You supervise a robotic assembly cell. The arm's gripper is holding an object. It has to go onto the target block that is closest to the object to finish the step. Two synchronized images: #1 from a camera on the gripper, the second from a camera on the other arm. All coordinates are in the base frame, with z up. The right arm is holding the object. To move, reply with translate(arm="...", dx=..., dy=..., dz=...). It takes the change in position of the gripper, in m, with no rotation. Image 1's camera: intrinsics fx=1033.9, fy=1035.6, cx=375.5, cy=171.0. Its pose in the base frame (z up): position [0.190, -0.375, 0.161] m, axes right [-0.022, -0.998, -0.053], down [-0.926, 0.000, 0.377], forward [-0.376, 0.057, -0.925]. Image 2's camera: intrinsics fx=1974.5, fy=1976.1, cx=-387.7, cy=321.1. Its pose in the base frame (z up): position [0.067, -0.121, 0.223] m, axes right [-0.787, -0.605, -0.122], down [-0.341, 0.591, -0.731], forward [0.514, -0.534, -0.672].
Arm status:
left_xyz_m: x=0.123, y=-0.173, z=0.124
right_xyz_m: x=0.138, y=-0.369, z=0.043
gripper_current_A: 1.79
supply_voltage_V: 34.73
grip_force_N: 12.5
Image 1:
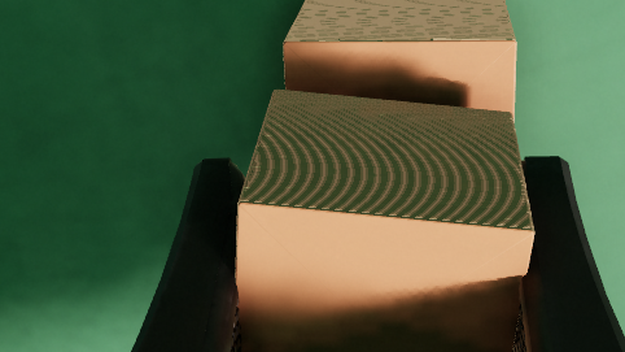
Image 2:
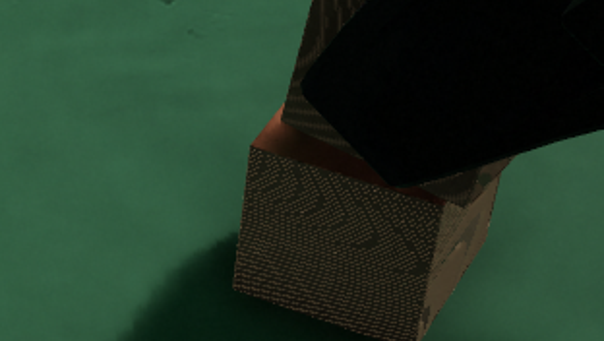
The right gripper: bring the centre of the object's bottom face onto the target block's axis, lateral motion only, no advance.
translate(arm="right", dx=0.006, dy=-0.002, dz=0.000)
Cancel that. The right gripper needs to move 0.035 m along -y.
translate(arm="right", dx=0.000, dy=-0.035, dz=0.000)
